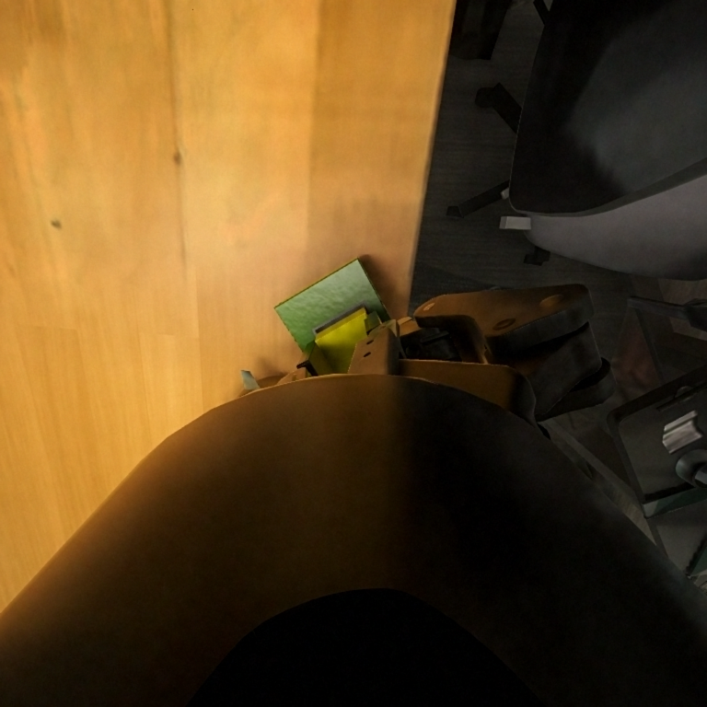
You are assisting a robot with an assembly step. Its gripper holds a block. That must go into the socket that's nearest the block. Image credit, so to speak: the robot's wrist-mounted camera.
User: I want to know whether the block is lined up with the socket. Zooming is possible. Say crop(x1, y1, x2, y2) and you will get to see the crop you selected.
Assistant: crop(270, 240, 420, 390)
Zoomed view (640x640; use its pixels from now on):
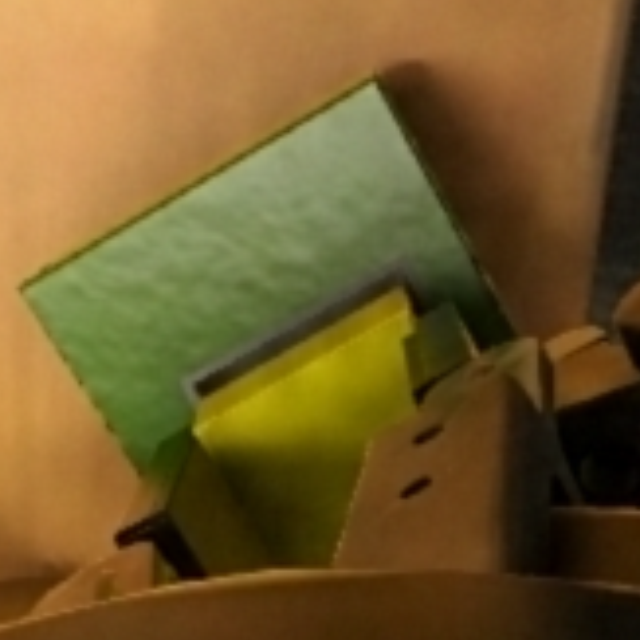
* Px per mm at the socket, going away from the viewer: 7.1
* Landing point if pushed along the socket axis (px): [345, 419]
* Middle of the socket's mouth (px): [344, 423]
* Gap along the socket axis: 0.006 m
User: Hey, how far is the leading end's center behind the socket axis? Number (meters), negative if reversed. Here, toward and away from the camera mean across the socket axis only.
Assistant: -0.001
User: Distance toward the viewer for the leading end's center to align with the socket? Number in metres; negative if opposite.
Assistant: -0.001
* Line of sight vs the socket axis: 16°
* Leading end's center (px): [344, 431]
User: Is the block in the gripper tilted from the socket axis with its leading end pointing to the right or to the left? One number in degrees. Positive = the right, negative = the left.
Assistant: -2
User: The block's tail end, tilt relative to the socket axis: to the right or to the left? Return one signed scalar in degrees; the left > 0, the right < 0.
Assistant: -2
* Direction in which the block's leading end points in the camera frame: [-0.02, -0.34, 0.94]
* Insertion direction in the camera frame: [0.01, -0.32, 0.95]
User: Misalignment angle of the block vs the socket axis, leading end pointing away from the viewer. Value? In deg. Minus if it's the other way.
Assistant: -1
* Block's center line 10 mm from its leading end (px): [346, 455]
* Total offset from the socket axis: 0.001 m
